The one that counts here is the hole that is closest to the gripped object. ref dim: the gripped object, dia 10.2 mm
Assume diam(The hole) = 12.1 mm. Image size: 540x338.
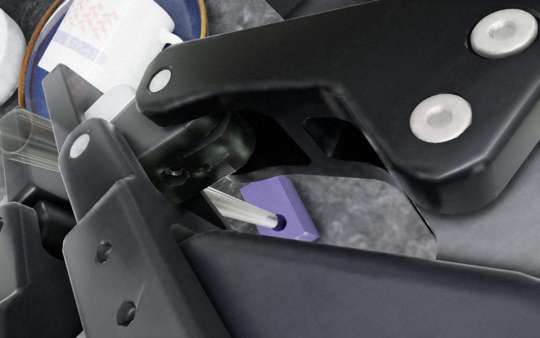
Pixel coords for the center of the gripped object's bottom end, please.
(271, 220)
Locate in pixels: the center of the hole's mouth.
(278, 222)
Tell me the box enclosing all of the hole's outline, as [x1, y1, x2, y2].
[269, 214, 286, 231]
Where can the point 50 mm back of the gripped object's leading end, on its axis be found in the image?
(250, 213)
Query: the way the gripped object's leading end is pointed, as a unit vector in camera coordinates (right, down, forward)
[0.24, 0.21, 0.95]
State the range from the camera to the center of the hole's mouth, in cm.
27.8 cm
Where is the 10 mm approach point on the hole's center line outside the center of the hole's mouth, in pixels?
(273, 221)
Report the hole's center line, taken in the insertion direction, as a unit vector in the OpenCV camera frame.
[0.34, 0.24, 0.91]
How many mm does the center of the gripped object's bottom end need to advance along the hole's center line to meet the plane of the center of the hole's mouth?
1 mm
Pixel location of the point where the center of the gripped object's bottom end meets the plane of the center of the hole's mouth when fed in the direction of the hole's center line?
(271, 221)
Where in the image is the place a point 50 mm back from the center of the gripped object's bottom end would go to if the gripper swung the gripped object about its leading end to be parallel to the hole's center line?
(241, 210)
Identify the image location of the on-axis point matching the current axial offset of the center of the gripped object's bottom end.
(277, 222)
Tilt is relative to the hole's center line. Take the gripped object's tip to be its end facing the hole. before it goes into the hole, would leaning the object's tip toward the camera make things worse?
no
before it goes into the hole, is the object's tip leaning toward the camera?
no
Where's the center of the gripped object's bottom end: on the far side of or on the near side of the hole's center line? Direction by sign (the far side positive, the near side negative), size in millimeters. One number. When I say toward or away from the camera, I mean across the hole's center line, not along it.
5
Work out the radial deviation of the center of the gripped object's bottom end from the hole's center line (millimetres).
5 mm
